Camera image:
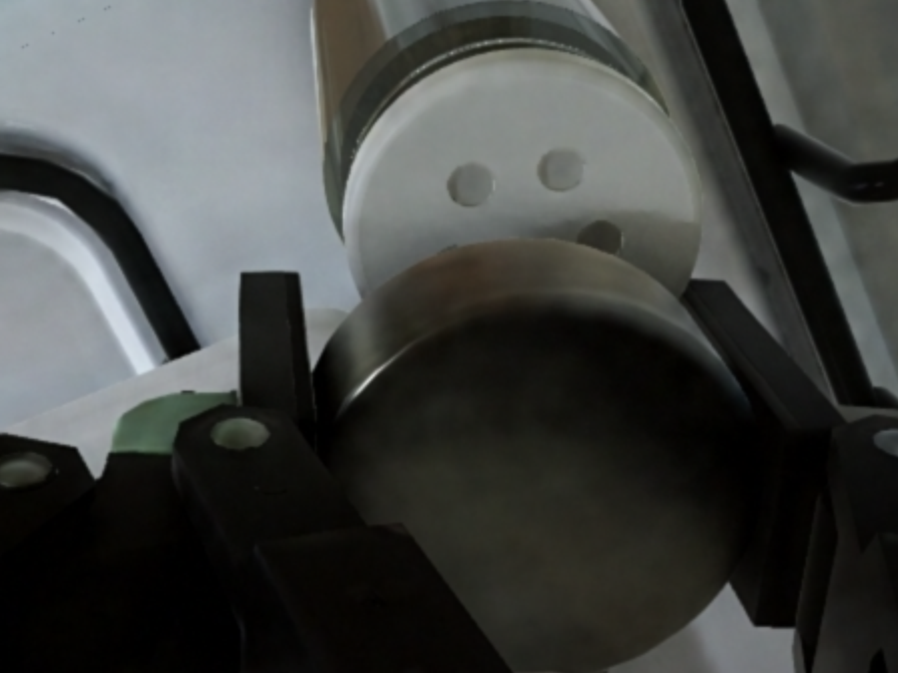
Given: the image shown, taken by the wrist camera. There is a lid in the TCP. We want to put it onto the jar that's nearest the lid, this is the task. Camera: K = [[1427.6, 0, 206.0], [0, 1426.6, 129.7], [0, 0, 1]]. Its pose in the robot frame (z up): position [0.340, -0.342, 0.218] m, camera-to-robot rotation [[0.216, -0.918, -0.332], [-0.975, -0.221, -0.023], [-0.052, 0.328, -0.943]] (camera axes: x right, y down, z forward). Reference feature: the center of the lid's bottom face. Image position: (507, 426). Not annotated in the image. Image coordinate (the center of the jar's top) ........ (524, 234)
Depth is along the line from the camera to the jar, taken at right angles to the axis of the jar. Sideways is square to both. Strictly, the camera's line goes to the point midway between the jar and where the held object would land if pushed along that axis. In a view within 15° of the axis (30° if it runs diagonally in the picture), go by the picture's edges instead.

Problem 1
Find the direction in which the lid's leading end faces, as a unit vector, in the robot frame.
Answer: [-0.01, 0.05, -1.00]

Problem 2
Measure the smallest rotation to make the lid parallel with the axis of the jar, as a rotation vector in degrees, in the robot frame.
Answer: [-3, -1, 0]

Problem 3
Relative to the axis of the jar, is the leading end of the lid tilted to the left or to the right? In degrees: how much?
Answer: 3° left

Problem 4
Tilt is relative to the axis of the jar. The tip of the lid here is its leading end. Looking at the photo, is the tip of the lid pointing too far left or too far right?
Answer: It's pointing too far left.

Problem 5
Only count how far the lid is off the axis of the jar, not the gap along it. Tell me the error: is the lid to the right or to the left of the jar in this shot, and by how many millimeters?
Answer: To the left, 8.1 millimeters

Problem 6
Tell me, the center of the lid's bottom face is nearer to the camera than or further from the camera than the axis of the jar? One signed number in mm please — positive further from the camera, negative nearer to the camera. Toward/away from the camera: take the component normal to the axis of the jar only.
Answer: 14.0

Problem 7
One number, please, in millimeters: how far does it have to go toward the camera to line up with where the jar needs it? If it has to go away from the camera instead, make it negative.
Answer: +14.0 mm

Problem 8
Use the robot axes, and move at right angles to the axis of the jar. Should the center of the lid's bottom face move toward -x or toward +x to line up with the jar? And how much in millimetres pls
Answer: 16.1 mm +x
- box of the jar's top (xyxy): [345, 62, 705, 390]
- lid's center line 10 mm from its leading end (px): (528, 480)
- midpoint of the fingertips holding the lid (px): (470, 342)
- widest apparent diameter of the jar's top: 363 px
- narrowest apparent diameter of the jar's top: 324 px
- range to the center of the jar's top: 16.1 cm
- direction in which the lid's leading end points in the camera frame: [0.00, -0.33, 0.94]
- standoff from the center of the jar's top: 13.7 mm
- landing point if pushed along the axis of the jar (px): (490, 362)
